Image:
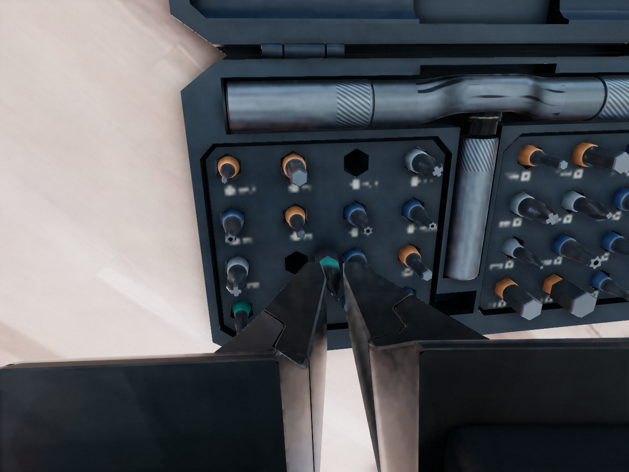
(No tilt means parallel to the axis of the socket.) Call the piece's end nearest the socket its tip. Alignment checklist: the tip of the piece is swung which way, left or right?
right

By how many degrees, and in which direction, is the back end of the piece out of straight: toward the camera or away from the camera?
7°, toward the camera

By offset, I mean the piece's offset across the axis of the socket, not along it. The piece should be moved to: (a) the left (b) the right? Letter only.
a

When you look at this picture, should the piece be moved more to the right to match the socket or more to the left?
left

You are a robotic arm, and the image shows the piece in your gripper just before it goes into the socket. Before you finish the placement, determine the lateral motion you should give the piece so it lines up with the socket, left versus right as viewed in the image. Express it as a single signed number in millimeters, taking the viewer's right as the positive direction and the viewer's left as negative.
-8.9 mm
